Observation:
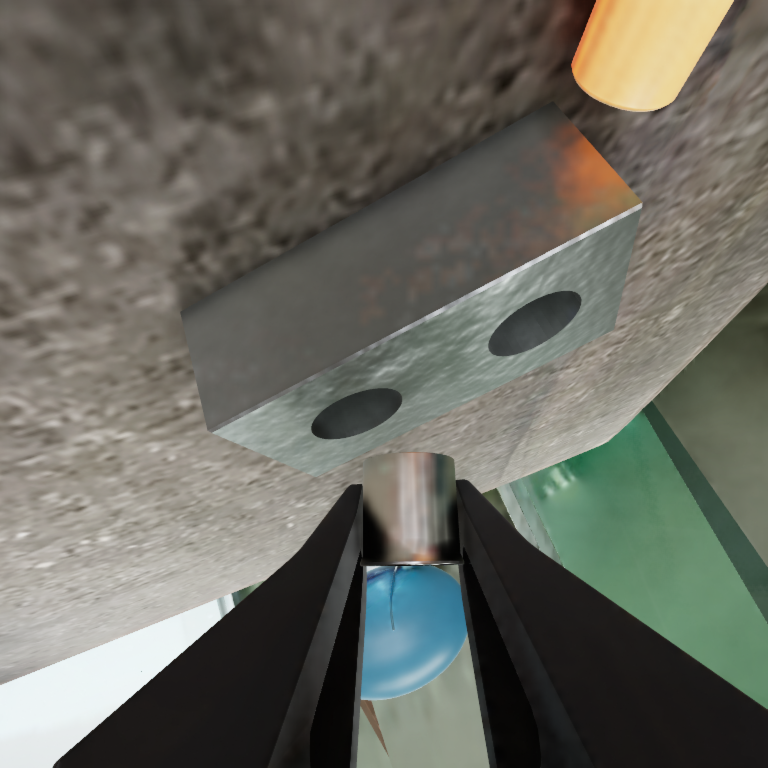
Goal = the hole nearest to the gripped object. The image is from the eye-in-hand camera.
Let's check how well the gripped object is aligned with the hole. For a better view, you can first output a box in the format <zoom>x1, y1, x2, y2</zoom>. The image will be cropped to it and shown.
<zoom>230, 290, 550, 610</zoom>
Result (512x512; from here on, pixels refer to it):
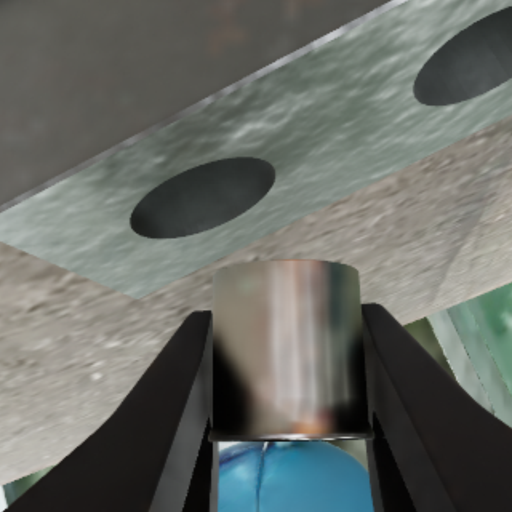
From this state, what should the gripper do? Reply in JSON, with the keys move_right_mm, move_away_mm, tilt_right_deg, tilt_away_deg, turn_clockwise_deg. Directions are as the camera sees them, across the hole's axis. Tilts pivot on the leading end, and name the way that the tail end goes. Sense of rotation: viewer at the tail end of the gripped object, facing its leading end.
{"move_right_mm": -6.3, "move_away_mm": -1.4, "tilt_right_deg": 21, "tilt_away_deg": -5, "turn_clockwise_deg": 0}
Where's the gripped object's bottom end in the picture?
(285, 275)
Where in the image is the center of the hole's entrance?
(204, 200)
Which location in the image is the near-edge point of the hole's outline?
(189, 169)
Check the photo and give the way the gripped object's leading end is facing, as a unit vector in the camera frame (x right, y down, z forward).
[-0.02, -0.94, 0.35]
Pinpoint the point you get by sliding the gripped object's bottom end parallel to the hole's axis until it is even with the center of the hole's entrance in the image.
(248, 186)
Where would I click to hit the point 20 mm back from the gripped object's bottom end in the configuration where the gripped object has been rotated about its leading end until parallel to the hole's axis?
(348, 423)
